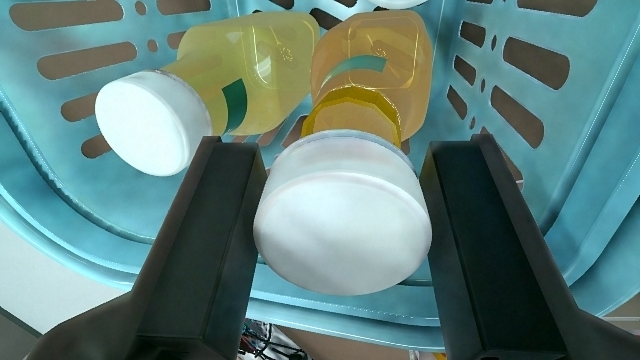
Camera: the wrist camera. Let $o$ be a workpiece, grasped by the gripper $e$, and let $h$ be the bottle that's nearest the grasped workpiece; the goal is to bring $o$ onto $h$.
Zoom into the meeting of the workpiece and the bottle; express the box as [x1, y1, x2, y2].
[200, 0, 440, 240]
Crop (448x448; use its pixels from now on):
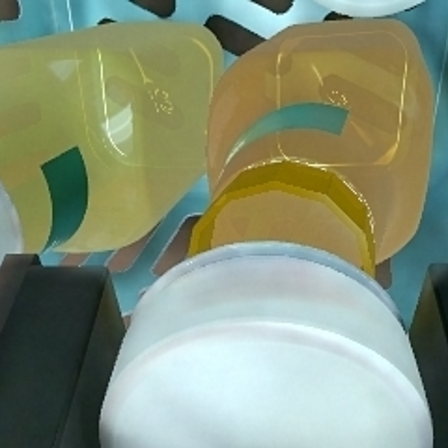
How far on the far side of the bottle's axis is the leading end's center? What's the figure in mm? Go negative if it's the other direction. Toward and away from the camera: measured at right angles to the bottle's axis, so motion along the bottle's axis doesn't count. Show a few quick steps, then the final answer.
Leading end at (263,366), bottle at (275,275)
Gap along the axis ≈ 25.1 mm
Pushed straight on, it lands at (289,284)
Its miss has a component of 4.6 px away from the camera
Scale that way ≈ 5.08 px/mm
Offset = 4.6 / 5.08 = 0.9 mm
Answer: 0.9
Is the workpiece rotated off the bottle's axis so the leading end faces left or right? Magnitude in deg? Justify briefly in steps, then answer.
Leading end at (263,366)
10 mm back along its center line: (262,418)
If it were straight, that would be at (249,413)
The difference has a component of 14.4 px right
At about 8.07 px/mm, that's 14.4 / 8.07 = 1.8 mm
Its rear end leans asin(1.8 / 10) = 10° that way, so its leading end points left
Answer: left, 10°
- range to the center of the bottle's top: 9.9 cm
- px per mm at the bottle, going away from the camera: 5.1
